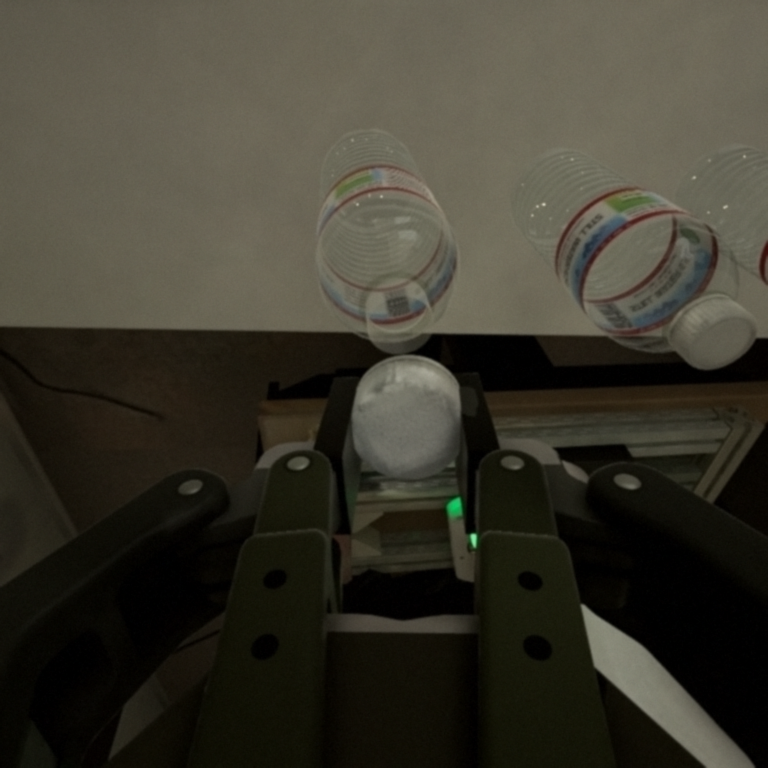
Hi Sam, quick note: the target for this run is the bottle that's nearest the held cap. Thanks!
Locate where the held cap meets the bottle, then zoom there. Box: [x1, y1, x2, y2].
[300, 170, 620, 490]
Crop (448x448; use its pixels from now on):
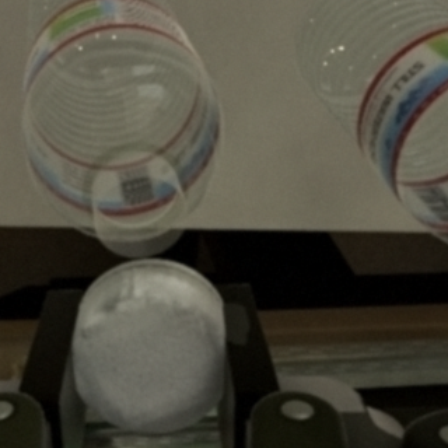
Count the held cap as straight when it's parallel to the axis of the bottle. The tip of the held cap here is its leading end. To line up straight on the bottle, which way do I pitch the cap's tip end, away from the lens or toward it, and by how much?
Toward the lens, 14°
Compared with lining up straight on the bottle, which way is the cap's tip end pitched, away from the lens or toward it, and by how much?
Away from the lens, 14°
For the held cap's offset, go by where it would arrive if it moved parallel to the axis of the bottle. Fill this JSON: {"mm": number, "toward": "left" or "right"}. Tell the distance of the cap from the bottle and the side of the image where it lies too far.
{"mm": 3, "toward": "left"}
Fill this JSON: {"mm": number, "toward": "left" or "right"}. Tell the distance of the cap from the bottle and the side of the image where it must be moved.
{"mm": 3, "toward": "right"}
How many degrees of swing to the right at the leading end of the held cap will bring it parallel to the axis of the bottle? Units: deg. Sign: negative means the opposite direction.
-7
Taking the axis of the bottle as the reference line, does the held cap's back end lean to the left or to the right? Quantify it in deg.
7° left
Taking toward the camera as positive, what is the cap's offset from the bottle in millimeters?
10 mm
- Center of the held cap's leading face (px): [151, 328]
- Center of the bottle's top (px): [135, 193]
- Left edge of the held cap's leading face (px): [78, 339]
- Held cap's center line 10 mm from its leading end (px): [150, 356]
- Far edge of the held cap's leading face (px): [163, 391]
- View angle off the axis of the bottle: 30°
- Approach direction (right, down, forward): [-0.09, -0.62, 0.78]
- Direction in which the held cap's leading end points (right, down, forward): [0.07, -0.44, 0.89]
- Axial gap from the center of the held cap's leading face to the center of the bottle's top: 6.8 cm
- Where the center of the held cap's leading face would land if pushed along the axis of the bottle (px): [119, 162]
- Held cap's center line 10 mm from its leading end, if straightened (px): [159, 365]
